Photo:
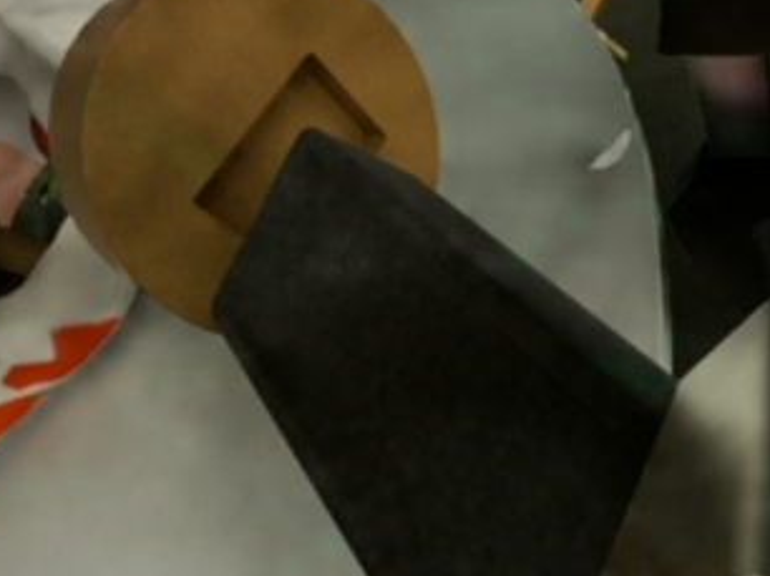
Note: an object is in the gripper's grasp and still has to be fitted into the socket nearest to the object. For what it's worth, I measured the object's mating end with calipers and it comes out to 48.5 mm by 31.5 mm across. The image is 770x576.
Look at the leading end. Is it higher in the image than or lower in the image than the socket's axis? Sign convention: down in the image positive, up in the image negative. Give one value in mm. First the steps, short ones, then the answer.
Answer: Leading end at [311, 236], socket at [300, 165]
Gap along the axis ≈ 31.1 mm
Pushed straight in, it lands at [252, 213]
Its miss has a component of 59.8 px down in the image
Scale that way ≈ 3.65 px/mm
Offset = 59.8 / 3.65 = 16.4 mm
=> 16.4
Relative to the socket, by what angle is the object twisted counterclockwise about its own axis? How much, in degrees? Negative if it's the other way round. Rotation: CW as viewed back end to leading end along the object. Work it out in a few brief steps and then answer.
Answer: Across its leading end, its midline runs from [269, 315] to [357, 152]
Matched to the socket, that would run from [243, 305] to [379, 168]
So it's rolled about 19° counterclockwise
=> 19
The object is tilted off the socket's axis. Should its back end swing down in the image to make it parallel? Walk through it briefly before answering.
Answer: Leading end at [311, 236]
50 mm back along its center line: [426, 363]
If it were straight, that would be at [454, 290]
The difference has a component of 79.2 px down in the image
At about 5.39 px/mm, that's 79.2 / 5.39 = 14.7 mm
Its back end leans asin(14.7 / 50) = 17° that way, so its leading end points up in the image
=> No
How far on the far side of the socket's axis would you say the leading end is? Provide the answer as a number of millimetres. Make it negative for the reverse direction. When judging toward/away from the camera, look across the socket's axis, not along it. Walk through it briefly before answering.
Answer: Leading end at [311, 236], socket at [300, 165]
Gap along the axis ≈ 31.1 mm
Pushed straight in, it lands at [252, 213]
Its miss has a component of 33.5 px closer to the camera
Scale that way ≈ 3.45 px/mm
Offset = 33.5 / 3.45 = 9.7 mm
=> -9.7
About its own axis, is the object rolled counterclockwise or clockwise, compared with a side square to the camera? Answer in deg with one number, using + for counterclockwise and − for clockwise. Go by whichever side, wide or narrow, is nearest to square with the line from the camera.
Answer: 26
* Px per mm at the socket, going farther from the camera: 3.3
